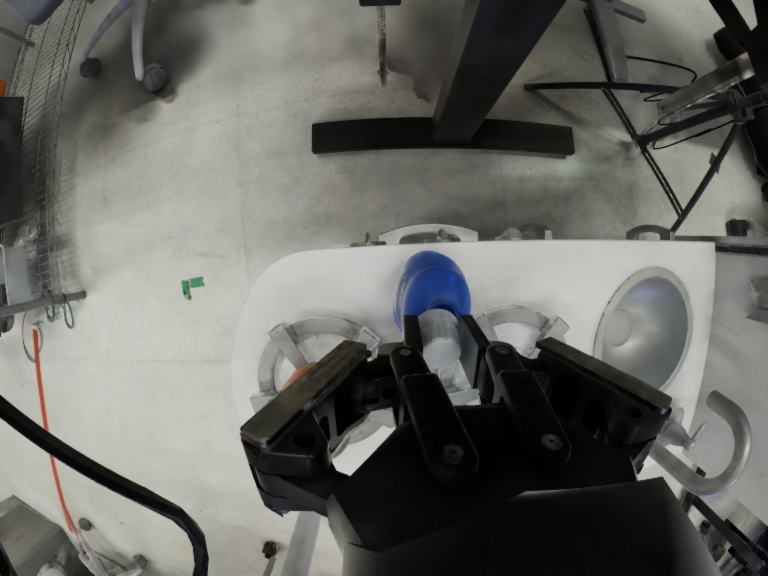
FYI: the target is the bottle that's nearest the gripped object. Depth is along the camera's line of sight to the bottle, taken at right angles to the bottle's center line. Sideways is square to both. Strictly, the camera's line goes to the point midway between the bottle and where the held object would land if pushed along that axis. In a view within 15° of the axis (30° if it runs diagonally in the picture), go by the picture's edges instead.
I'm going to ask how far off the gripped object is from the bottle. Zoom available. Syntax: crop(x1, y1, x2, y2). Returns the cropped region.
crop(380, 290, 490, 400)
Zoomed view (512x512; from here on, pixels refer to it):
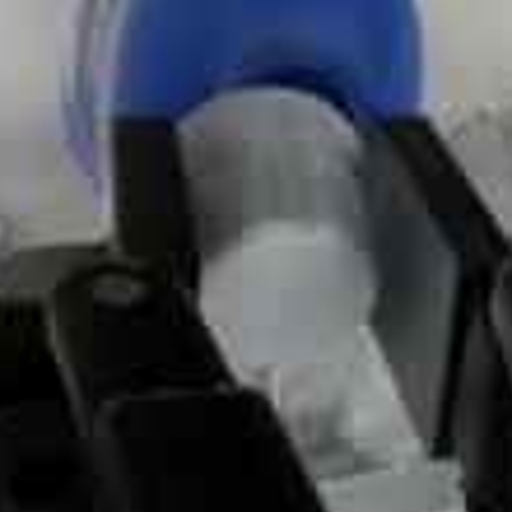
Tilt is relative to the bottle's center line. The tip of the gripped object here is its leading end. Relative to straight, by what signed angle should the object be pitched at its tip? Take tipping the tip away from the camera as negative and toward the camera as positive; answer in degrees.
-15°
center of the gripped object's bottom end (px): (258, 180)
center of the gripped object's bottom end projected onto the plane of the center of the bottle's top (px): (254, 172)
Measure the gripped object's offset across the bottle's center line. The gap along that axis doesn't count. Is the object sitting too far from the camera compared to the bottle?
Yes
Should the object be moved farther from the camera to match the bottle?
No
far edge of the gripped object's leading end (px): (308, 255)
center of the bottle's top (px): (297, 135)
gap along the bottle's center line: 3.6 mm
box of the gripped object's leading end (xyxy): [151, 85, 364, 269]
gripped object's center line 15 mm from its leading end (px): (276, 253)
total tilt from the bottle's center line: 17°
